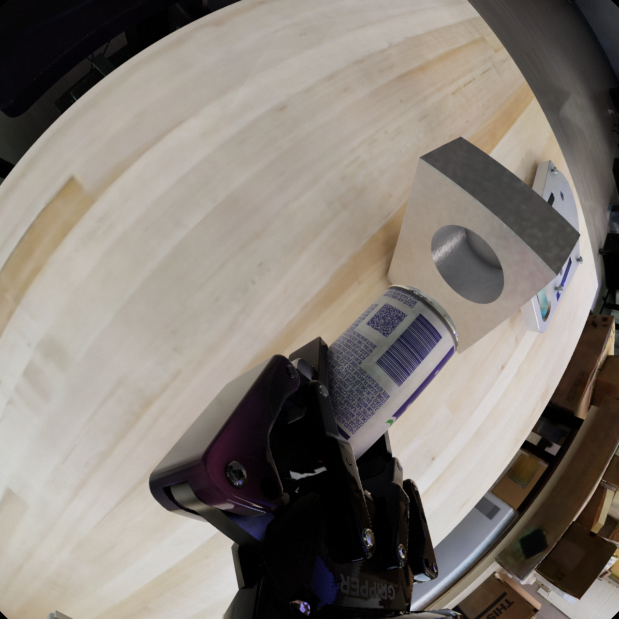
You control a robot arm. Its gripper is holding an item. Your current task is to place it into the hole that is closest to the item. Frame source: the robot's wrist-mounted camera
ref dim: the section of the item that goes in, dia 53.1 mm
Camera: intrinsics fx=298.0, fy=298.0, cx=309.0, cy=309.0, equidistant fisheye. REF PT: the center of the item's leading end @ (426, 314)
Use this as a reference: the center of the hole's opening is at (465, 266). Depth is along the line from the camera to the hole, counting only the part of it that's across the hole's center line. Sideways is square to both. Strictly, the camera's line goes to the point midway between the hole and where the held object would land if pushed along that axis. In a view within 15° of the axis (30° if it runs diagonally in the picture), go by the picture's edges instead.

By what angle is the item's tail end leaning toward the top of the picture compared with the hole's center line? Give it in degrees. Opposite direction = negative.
-6
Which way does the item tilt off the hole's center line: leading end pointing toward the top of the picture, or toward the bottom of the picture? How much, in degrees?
up, 6°
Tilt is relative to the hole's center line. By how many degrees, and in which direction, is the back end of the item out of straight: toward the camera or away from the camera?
4°, away from the camera
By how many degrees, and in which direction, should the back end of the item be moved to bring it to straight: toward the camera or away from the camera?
4°, toward the camera
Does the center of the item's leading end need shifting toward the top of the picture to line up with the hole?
yes
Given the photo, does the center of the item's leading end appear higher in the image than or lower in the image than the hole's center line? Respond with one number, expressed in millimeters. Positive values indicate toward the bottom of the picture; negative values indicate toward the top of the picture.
5
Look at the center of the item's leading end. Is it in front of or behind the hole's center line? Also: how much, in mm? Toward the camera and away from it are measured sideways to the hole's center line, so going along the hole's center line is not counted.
behind, 11 mm
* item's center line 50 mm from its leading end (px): (366, 379)
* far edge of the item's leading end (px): (414, 323)
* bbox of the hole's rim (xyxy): [431, 224, 504, 303]
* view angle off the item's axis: 66°
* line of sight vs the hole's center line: 50°
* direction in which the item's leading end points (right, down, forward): [0.72, -0.68, 0.15]
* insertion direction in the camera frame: [0.79, -0.58, 0.19]
